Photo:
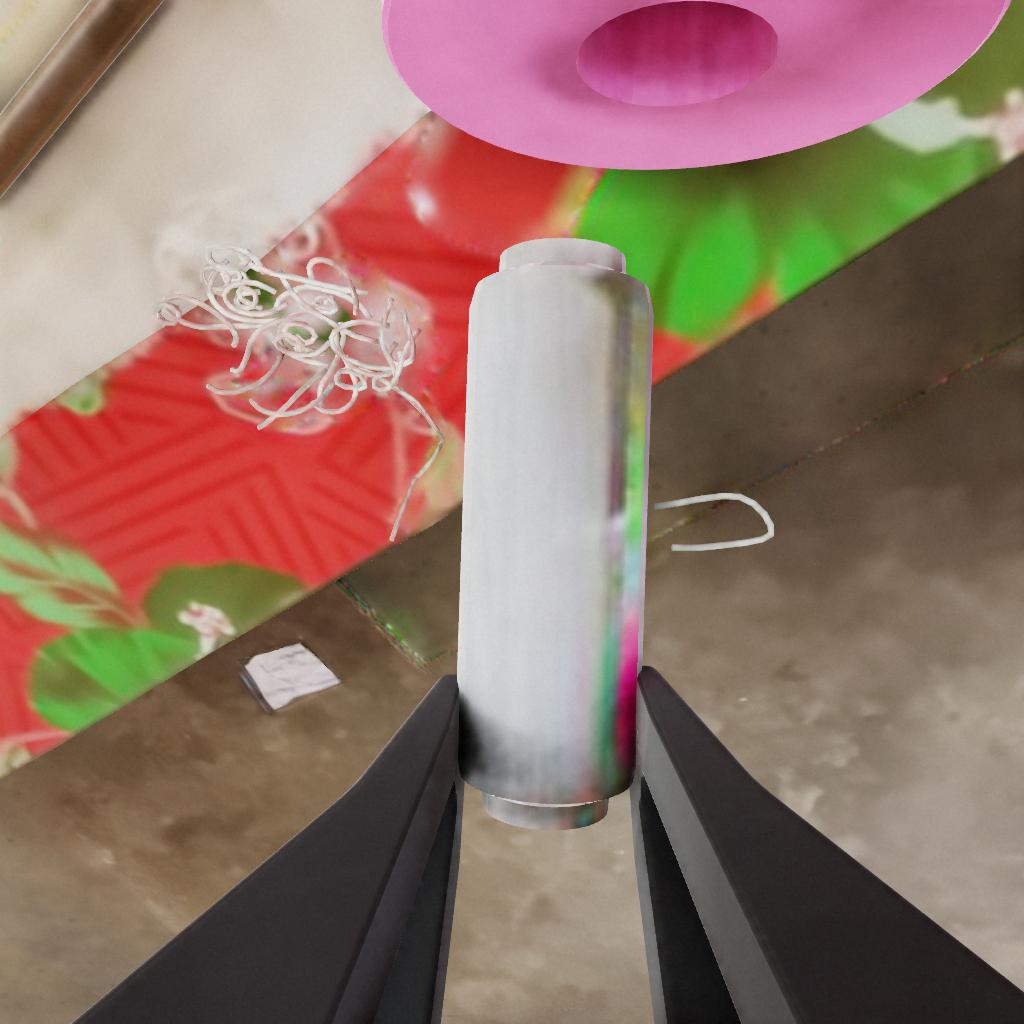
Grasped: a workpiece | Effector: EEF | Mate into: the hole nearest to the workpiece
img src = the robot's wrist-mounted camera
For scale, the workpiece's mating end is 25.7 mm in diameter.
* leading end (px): [562, 260]
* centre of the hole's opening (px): [674, 60]
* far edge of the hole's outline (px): [667, 106]
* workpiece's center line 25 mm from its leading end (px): [556, 437]
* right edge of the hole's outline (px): [777, 56]
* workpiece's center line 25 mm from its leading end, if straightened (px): [557, 438]

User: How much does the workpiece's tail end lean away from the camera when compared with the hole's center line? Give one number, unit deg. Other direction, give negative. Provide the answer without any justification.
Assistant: -3

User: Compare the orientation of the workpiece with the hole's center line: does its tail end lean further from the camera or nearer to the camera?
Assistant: nearer

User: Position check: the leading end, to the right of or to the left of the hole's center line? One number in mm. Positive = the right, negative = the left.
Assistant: -14.8

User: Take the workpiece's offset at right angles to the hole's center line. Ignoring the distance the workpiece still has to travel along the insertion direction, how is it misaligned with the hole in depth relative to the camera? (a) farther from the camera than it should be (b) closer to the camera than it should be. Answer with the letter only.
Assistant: b

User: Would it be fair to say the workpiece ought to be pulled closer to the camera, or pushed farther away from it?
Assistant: pushed
